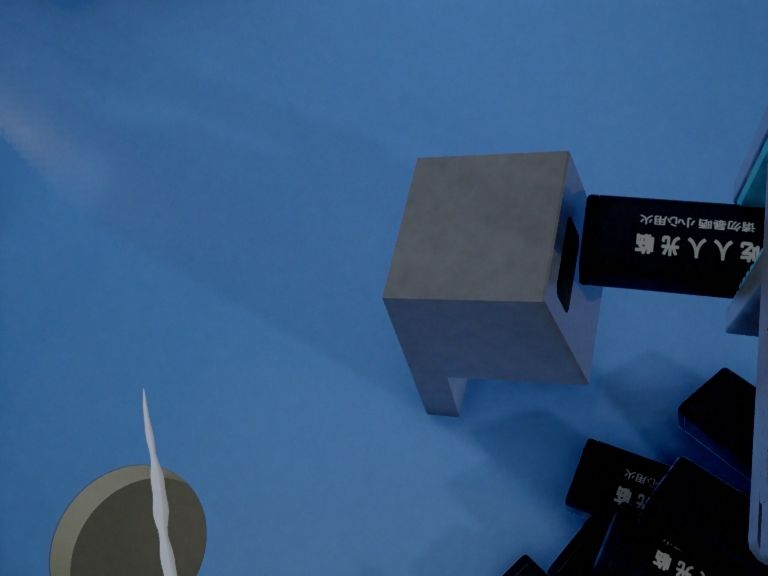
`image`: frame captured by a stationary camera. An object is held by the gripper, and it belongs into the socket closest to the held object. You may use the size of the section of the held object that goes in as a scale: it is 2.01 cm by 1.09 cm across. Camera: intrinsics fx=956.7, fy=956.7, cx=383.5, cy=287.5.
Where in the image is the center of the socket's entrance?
[568, 264]
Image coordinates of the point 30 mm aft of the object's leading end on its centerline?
[718, 250]
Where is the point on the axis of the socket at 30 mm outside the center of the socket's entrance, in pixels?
[703, 265]
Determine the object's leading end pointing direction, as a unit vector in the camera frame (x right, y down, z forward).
[-0.96, -0.10, 0.25]
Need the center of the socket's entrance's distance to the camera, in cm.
22.5 cm
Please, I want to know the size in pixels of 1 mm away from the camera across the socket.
1.2
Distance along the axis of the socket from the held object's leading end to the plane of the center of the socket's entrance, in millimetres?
2.8 mm
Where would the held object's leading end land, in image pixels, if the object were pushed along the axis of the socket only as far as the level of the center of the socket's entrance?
[570, 239]
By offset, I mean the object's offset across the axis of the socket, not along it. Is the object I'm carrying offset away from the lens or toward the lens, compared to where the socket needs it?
It's offset away from the lens.
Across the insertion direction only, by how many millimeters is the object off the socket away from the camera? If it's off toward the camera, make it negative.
+1.8 mm
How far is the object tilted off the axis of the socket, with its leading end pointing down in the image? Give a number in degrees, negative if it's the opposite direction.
-5
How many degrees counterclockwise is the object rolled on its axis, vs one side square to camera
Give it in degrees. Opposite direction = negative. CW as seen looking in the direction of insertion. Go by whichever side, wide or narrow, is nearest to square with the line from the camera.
-30
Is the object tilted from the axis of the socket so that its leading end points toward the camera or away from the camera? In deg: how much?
toward, 11°
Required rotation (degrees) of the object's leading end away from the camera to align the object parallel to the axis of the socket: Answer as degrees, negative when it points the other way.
+11
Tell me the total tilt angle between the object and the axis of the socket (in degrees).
12°
